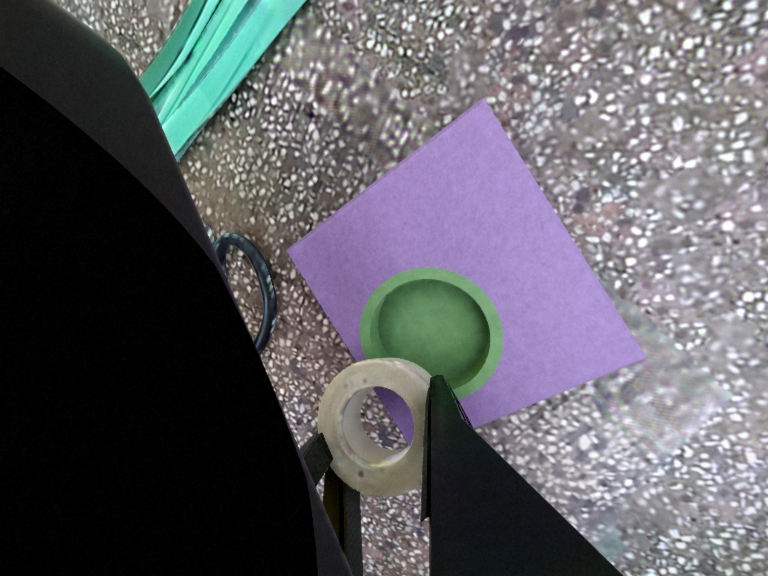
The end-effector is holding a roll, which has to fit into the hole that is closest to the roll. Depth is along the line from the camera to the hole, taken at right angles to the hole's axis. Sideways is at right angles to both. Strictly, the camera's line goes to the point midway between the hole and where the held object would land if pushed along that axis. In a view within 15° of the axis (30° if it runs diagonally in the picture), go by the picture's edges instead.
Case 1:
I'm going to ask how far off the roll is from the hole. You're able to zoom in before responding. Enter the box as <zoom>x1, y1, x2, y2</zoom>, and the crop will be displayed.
<zoom>260, 230, 590, 560</zoom>
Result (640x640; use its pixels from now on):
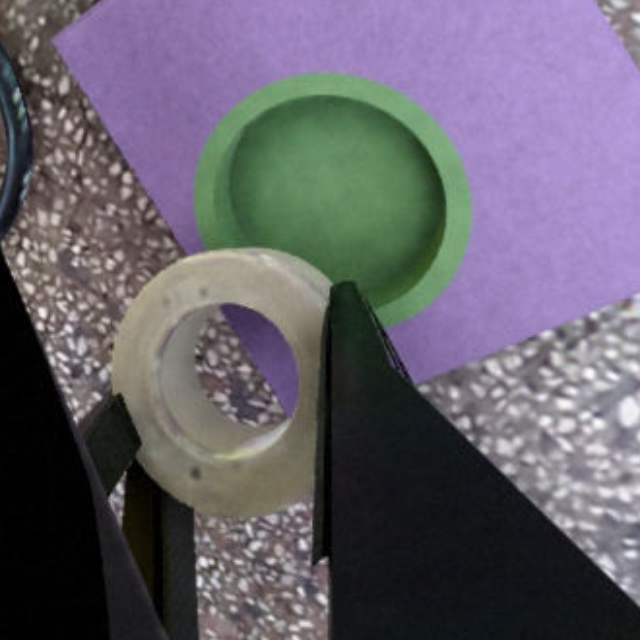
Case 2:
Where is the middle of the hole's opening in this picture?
(323, 208)
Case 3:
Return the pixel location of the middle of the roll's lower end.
(255, 358)
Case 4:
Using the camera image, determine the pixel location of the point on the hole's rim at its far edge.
(281, 303)
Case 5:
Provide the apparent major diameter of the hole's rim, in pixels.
236
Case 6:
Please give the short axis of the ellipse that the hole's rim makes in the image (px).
217
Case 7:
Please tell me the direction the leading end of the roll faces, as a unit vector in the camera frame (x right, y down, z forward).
[0.30, 0.19, 0.94]
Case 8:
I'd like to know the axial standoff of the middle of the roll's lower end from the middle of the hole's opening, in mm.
9
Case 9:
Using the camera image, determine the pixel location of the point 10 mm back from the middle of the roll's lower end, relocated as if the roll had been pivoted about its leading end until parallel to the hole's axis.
(241, 390)
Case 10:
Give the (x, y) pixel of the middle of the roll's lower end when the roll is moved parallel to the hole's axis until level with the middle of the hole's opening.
(266, 334)
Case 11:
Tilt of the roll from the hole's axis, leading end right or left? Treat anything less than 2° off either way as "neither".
right
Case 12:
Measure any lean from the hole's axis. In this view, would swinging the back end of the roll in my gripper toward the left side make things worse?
Yes
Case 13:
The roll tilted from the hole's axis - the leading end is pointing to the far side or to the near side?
far side
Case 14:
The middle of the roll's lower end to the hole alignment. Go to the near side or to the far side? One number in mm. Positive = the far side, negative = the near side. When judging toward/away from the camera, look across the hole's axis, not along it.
-30
